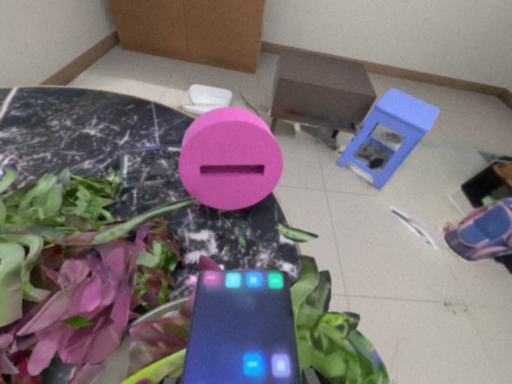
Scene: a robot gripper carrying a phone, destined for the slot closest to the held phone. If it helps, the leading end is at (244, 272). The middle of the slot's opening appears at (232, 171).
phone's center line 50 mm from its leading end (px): (242, 351)
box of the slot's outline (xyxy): [199, 164, 264, 177]
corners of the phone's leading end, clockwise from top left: (200, 268), (287, 269), (285, 275), (201, 274)
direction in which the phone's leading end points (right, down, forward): [-0.02, -0.72, 0.69]
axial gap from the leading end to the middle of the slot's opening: 117.9 mm
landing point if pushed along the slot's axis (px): (230, 183)
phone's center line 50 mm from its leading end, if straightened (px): (255, 346)
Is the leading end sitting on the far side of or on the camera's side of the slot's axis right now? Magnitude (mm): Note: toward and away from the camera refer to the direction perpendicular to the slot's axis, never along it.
far side, 16.4 mm
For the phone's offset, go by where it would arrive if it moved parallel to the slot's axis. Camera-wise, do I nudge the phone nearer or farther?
nearer
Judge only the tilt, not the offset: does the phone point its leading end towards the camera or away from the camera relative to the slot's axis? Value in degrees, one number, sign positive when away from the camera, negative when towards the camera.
-8
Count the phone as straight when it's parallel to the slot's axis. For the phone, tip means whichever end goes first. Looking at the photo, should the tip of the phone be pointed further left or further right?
It should be pointed further left.
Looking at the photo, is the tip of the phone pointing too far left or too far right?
It's pointing too far right.
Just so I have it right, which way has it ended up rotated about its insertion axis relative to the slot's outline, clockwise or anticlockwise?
Anticlockwise
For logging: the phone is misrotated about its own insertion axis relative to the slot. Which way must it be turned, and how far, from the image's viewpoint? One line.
clockwise 3 degrees
